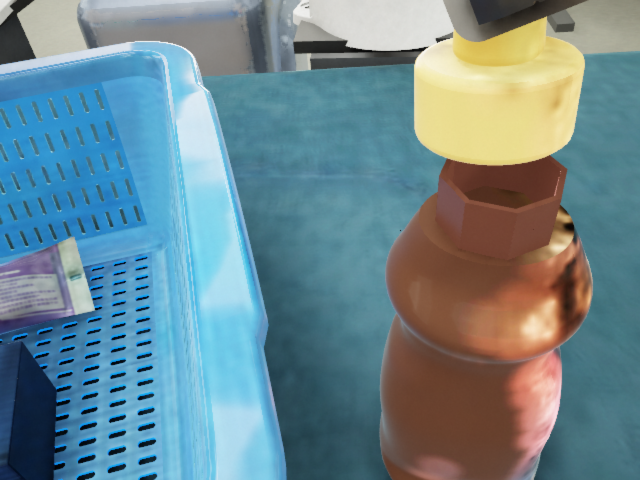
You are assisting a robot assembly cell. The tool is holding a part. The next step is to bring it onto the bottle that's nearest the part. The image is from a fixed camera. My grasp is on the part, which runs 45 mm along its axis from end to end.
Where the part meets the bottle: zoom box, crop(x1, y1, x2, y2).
crop(270, 0, 580, 310)
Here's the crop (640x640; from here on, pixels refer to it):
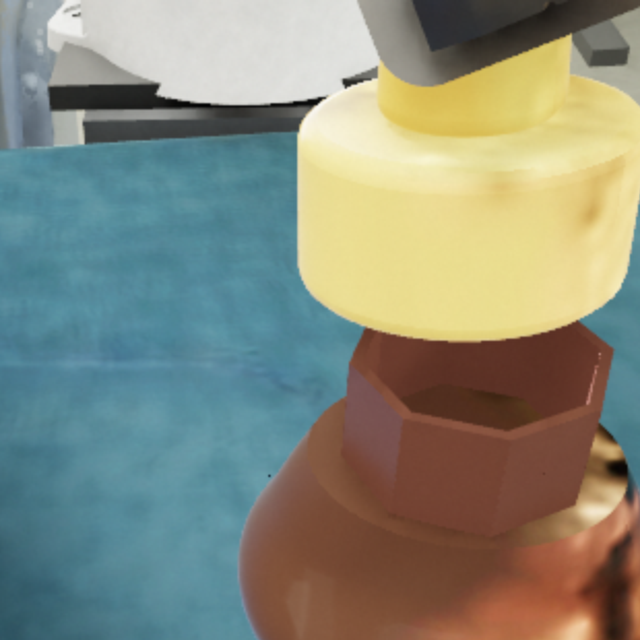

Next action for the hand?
Swing the part's back end 4° right and 7° closer to the camera, pivoting on its bottom. Shift the part 4.3 mm right and 3.7 mm closer to the camera. Then push it straight on.

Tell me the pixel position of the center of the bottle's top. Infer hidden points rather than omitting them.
(482, 355)

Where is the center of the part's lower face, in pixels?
(456, 272)

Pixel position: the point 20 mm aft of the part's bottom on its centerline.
(469, 95)

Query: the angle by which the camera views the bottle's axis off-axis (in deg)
54°

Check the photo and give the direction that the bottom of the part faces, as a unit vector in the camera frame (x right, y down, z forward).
[0.10, 0.81, 0.58]

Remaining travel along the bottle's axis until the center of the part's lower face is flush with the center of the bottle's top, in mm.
8.3 mm

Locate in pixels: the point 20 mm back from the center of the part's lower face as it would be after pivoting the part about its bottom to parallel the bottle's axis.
(481, 104)

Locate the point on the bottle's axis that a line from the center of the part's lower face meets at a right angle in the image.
(493, 295)

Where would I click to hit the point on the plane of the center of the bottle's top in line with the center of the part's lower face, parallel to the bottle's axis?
(447, 332)
